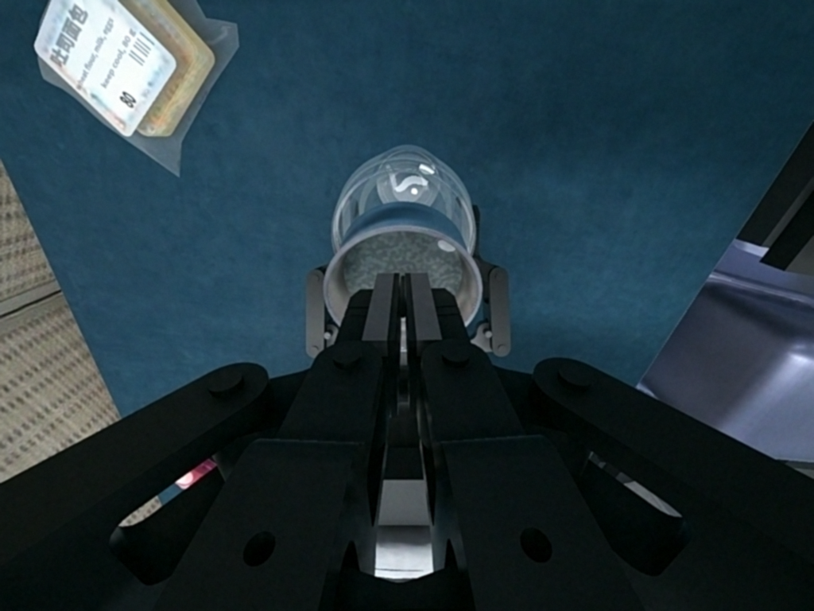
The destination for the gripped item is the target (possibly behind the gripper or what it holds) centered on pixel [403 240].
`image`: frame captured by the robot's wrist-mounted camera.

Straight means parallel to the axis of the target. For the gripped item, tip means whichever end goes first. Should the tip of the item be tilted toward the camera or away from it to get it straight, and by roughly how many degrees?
Away from the camera, 11°
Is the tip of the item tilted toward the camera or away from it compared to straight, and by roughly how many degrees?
Toward the camera, 11°
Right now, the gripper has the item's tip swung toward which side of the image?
Left
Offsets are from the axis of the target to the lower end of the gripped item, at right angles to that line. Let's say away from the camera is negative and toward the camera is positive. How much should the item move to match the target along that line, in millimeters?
+2.8 mm
